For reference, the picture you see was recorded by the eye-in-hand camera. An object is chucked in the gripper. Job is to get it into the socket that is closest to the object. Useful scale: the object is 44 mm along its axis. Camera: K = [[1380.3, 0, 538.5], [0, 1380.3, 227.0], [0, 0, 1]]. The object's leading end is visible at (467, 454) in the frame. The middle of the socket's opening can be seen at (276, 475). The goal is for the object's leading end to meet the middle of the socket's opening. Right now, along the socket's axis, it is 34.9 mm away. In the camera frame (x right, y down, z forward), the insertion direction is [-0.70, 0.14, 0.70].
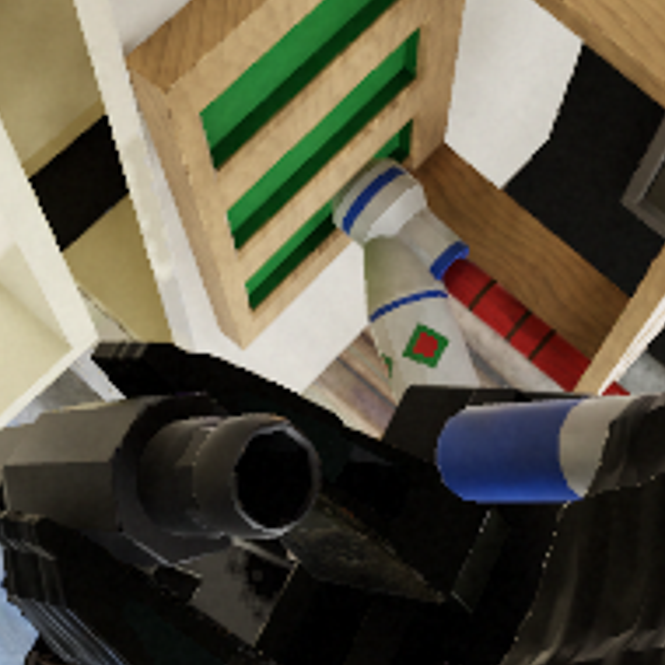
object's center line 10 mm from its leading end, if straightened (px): (541, 451)
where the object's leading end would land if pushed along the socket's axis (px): (261, 461)
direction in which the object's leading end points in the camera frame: [-0.68, 0.14, 0.72]

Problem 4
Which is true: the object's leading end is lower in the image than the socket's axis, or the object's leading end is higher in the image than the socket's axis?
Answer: higher

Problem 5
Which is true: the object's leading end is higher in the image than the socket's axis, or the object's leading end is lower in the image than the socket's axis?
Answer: higher

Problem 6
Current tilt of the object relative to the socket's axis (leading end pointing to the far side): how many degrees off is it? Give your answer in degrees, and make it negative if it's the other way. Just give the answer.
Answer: 1

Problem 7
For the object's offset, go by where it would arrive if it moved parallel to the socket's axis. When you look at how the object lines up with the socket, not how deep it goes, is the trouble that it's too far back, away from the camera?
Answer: No

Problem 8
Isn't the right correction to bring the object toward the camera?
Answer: No
